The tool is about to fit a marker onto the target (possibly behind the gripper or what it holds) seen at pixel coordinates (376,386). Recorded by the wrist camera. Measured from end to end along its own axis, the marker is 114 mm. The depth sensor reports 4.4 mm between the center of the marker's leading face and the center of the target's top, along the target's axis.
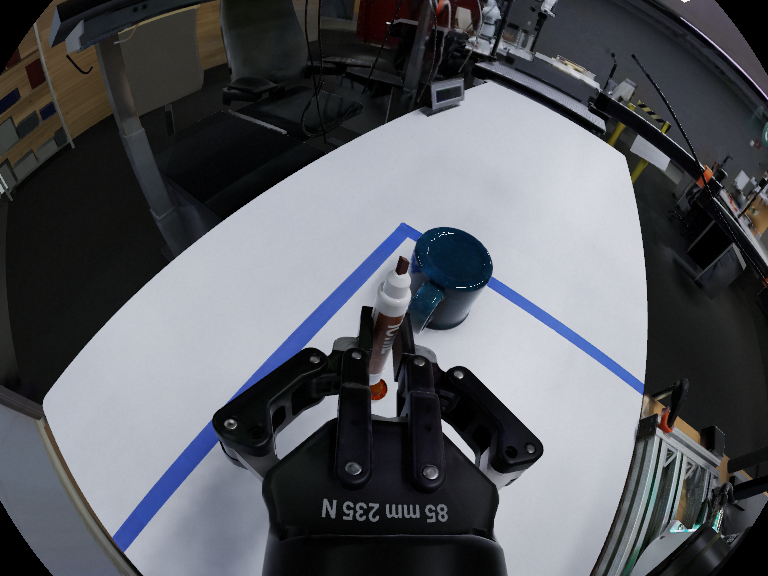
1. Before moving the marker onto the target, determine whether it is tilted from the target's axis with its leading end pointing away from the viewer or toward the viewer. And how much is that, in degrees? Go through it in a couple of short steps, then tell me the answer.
If it were straight, the marker would be seen about 18° from end-on
It's seen about 28° from end-on
Its back end leans 28 - 18 = 10° away from the viewer, so its leading end points toward the viewer
=> Toward, 10°
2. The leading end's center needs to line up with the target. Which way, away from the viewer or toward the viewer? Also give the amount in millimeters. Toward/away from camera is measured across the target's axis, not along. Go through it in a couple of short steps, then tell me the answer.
Leading end at (369, 374), target at (376, 386)
Gap along the axis ≈ 4.4 mm
Pushed straight on, it lands at (368, 376)
Its miss has a component of 7.3 px away from the viewer
Scale that way ≈ 1.27 px/mm
Offset = 7.3 / 1.27 = 5.7 mm
=> Toward, 5.7 mm
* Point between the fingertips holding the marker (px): (383, 322)
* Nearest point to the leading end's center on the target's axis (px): (376, 384)
